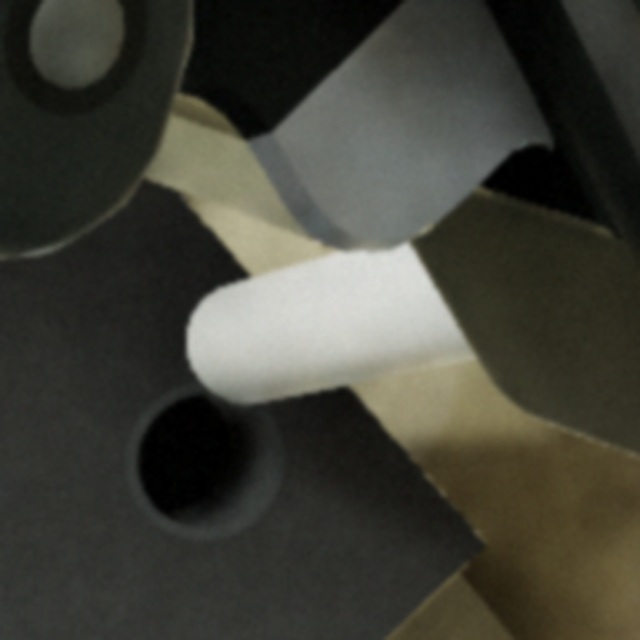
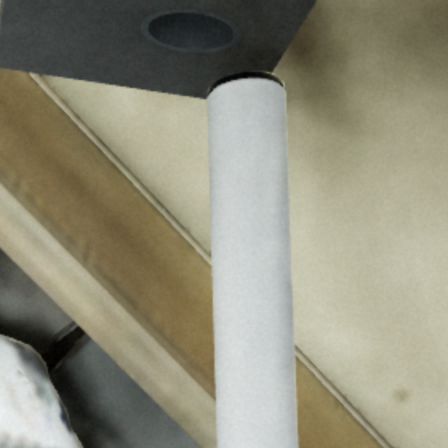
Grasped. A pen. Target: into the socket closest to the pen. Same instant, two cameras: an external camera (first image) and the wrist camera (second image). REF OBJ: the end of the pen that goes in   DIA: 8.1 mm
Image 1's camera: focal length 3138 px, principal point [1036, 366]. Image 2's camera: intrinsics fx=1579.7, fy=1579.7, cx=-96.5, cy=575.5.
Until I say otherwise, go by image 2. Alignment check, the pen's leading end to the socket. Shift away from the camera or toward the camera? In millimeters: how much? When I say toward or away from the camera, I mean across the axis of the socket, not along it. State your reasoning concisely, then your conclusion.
Image 2: leading end at [245, 84], socket at [190, 31]
Image 1: leading end at [238, 345], socket at [206, 461]
Let g be the gap along the axis, d the offset away from image 2's camera, and s the offset to the right in image 2
s ≈ 6.6 mm
In image 2 it looks 4.6 mm out along the axis: 0.92 g + 0.4 d - 0.01 s = 4.6
In image 1 it looks -0.6 mm out along the axis: 0.26 g + 0.9 d + 0.34 s = -0.6
Solving: g = 7.4 mm, d = -5.3 mm
Answer: Away, 5.3 mm
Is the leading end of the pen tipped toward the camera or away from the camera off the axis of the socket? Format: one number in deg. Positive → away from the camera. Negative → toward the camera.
1
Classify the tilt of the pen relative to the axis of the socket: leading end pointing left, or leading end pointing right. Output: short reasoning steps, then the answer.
Leading end at [245, 84]
30 mm back along its center line: [254, 363]
If it were straight, that would be at [205, 362]
The difference has a component of 49.1 px right
At about 9.79 px/mm, that's 49.1 / 9.79 = 5.0 mm
Its rear end leans asin(5.0 / 30) = 10° that way, so its leading end points left
Answer: Left
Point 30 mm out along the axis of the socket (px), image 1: [330, 502]
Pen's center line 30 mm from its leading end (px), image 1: [417, 300]
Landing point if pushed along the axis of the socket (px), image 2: [255, 16]
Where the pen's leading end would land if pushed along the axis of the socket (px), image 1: [210, 339]
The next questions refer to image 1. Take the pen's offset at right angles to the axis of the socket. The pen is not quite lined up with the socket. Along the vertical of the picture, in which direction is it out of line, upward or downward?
Upward
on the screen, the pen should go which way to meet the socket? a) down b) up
a
